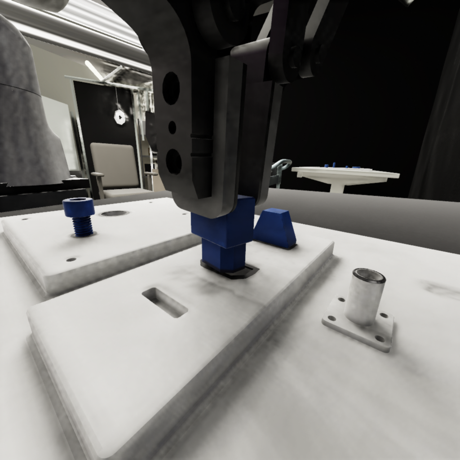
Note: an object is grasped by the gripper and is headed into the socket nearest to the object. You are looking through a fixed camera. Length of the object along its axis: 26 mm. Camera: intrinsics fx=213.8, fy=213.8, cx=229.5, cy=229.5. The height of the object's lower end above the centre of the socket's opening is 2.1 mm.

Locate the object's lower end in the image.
x=220, y=263

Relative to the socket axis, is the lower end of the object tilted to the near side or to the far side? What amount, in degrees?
1 deg to the near side

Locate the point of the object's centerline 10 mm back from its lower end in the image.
x=220, y=238

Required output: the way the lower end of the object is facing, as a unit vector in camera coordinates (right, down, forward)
[-0.02, 0.96, 0.29]

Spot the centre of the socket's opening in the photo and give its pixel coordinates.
x=227, y=265

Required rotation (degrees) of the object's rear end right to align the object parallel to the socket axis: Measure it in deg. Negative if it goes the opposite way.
0

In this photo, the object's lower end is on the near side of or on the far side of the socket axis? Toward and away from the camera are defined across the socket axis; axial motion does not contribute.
Near side

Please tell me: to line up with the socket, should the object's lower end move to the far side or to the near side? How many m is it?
0.0021 m to the far side

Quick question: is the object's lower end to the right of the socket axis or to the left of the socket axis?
Left

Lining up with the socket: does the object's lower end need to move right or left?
Right
